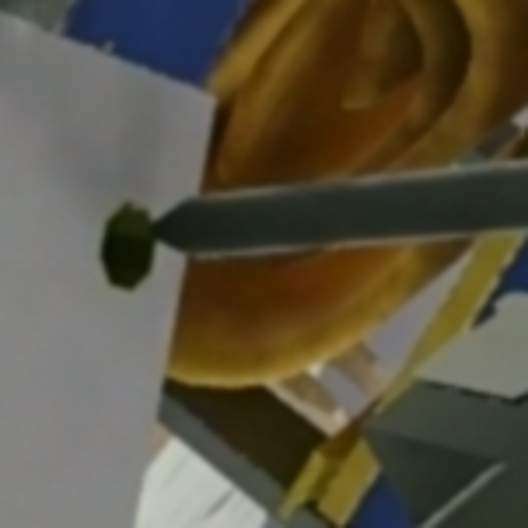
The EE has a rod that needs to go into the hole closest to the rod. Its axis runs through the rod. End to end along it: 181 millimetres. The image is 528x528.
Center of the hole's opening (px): (128, 246)
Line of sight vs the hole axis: 50°
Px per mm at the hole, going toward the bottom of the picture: 9.4
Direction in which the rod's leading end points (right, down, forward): [-0.58, 0.17, 0.79]
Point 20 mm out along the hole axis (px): (275, 264)
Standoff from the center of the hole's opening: 4 mm
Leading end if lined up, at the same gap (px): (155, 250)
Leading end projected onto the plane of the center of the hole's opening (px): (129, 227)
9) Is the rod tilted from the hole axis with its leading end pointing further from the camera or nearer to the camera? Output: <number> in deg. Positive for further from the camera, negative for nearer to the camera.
16
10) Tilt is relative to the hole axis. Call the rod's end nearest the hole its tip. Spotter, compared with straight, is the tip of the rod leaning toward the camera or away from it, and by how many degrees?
Away from the camera, 16°
